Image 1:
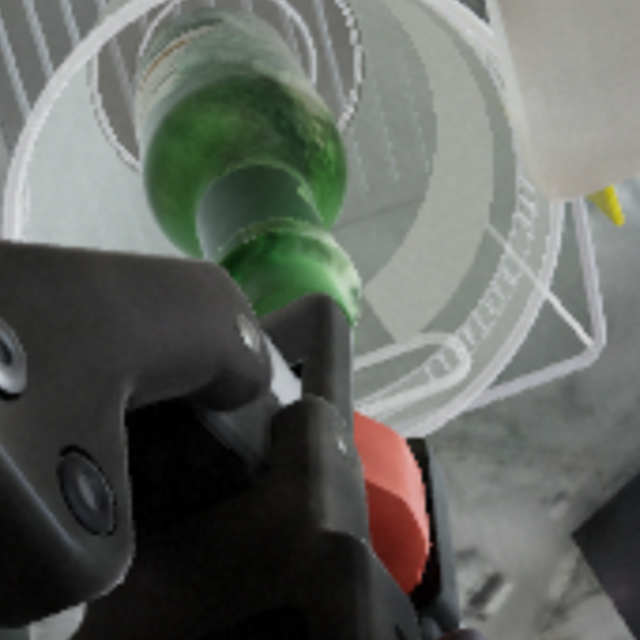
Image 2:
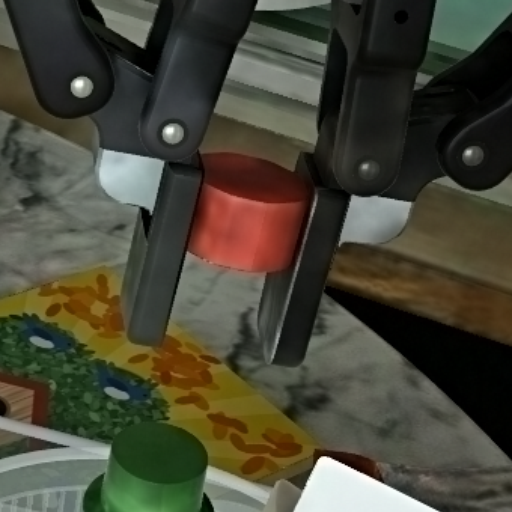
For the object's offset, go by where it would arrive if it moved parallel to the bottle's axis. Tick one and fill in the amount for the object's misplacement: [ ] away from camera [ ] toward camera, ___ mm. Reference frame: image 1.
Toward camera, 6.4 mm

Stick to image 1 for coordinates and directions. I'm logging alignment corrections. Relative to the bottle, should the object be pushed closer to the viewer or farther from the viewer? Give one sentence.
It should be pushed farther from the viewer.

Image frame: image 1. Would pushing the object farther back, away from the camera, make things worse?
No

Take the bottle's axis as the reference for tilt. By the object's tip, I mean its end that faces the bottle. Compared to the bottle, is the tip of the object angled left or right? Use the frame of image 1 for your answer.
Right.

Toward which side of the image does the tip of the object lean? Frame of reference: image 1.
Right

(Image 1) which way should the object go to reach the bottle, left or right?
right

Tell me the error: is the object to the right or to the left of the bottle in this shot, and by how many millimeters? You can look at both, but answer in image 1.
To the left, 1.9 millimeters

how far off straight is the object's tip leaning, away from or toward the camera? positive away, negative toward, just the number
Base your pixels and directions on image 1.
+3°

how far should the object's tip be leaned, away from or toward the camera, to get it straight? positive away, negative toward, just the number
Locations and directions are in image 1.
-3°
